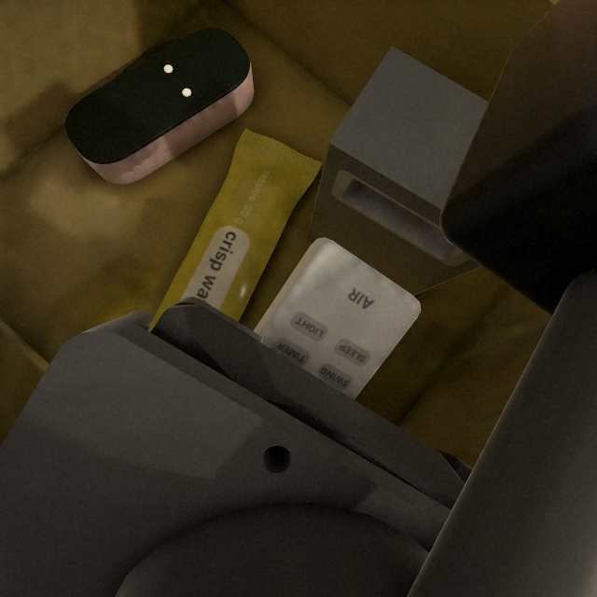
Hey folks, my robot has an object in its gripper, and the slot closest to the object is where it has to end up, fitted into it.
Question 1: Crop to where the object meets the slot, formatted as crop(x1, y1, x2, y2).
crop(180, 150, 510, 480)
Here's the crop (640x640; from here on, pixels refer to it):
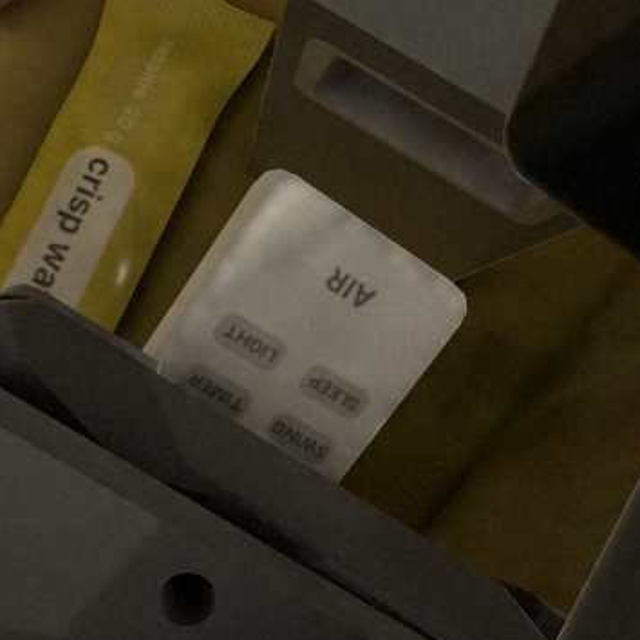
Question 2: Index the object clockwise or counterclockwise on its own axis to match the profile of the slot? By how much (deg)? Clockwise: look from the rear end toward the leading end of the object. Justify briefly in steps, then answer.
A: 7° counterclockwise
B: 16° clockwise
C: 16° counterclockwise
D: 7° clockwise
Across its leading end, its midline runs from (283, 166) to (458, 286)
Matched to the slot, that would run from (281, 165) to (467, 292)
So it's rolled about 16° clockwise
Answer: C
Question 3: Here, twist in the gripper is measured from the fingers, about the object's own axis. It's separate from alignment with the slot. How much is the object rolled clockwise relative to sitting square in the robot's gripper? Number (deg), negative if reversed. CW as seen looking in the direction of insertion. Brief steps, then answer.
Across its leading end, its midline runs from (283, 166) to (458, 286)
Square in the fingers, that would run from (281, 165) to (462, 289)
So it's rolled about 6° clockwise
Answer: 6
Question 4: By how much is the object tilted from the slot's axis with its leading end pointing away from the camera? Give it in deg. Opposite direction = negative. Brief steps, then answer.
If it were straight, the object would be seen about 71° from end-on
It's seen about 90° from end-on
Its rear end leans 90 - 71 = 19° away from the camera, so its leading end points towards the camera
Answer: -19
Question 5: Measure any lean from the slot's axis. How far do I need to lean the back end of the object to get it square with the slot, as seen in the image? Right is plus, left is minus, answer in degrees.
5°
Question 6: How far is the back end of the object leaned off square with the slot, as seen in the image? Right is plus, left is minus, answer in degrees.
-5°
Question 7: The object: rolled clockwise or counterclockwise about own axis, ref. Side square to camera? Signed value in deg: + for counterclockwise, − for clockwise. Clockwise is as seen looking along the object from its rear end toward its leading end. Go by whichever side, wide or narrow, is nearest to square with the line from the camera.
-21
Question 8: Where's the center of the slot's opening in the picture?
(426, 137)
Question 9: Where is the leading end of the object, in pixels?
(373, 228)
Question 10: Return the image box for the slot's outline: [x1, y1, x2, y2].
[310, 49, 561, 215]
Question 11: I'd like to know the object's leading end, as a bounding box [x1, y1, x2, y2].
[276, 161, 475, 298]
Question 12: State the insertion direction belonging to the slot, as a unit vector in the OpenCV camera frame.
[0.52, -0.84, 0.15]
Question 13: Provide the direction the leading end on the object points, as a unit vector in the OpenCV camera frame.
[0.55, -0.81, -0.19]
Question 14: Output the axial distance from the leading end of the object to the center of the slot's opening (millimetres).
21.7
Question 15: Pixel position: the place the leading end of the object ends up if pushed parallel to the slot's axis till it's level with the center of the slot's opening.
(427, 137)
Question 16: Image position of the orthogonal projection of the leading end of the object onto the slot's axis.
(372, 228)
